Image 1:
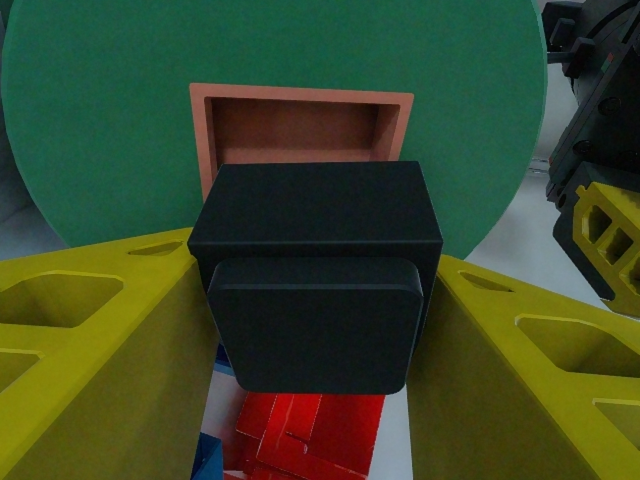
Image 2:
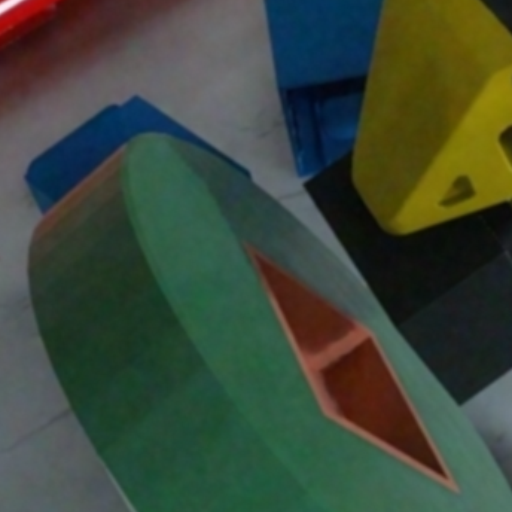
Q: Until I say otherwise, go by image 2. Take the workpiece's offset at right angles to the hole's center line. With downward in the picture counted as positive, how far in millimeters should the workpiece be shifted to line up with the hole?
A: +5.3 mm

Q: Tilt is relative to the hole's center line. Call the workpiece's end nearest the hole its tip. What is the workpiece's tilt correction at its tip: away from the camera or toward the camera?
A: The tip needs 9° away from the camera.

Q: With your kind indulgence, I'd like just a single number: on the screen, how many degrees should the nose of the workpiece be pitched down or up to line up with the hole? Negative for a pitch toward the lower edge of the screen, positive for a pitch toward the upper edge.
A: -5°

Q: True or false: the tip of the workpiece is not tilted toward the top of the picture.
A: False
